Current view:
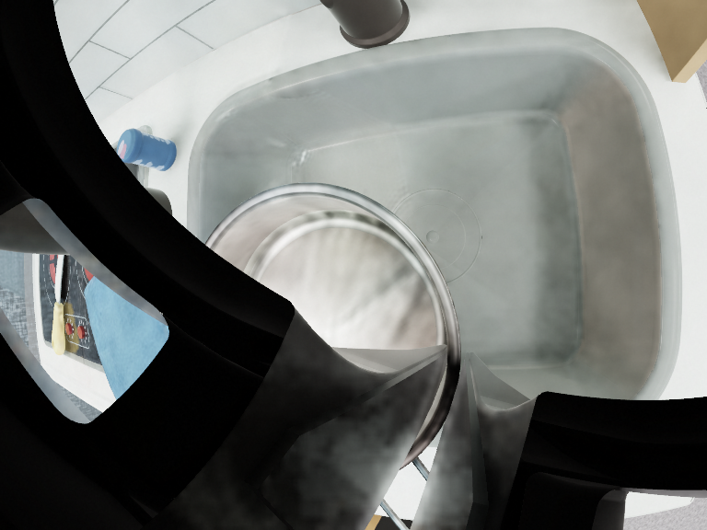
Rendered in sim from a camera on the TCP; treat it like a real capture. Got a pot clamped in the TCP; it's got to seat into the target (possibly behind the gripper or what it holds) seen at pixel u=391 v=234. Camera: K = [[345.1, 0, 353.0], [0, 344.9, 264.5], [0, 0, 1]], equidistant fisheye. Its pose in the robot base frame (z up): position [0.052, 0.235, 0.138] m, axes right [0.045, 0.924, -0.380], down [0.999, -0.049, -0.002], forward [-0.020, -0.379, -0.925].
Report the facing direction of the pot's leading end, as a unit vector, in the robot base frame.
[0.00, 0.01, -1.00]
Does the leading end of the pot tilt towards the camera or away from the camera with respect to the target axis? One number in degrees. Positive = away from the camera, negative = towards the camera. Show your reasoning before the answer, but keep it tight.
If it were straight, the pot would be seen about 28° from end-on
It's seen about 28° from end-on
Its back end leans 28 - 28 = 0°
So: 0
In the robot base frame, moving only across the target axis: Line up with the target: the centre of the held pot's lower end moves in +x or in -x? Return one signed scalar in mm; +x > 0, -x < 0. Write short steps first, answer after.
Move down in the image ≈ -34.5 mm, along [1.00, 0.08, 0.00]
Move away from the camera ≈ -21.6 mm, along [0.08, -1.00, 0.00]
x: -34.5 × 1.0 + -21.6 × 0.08 = -36.2 mm
So: -36.2
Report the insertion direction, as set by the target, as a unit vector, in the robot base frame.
[0.00, 0.00, -1.00]
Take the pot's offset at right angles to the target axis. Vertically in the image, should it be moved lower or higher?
Higher
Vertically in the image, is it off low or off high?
Low
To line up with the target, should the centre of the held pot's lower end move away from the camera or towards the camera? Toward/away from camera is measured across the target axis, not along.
Towards
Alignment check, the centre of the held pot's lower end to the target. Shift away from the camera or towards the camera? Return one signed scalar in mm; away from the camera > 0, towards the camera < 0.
-21.6
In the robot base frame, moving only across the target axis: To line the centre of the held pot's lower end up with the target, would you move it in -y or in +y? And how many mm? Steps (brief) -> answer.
Move down in the image ≈ -34.5 mm, along [1.00, 0.08, 0.00]
Move away from the camera ≈ -21.6 mm, along [0.08, -1.00, 0.00]
y: -34.5 × 0.08 + -21.6 × -1.0 = 18.8 mm
So: +y, 18.8 mm
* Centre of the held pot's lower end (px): (334, 330)
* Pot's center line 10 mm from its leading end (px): (322, 335)
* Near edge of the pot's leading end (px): (449, 322)
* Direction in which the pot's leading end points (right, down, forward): [0.39, 0.00, 0.92]
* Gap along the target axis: 17.0 mm
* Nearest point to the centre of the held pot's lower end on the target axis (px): (378, 230)
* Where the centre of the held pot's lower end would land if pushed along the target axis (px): (351, 323)
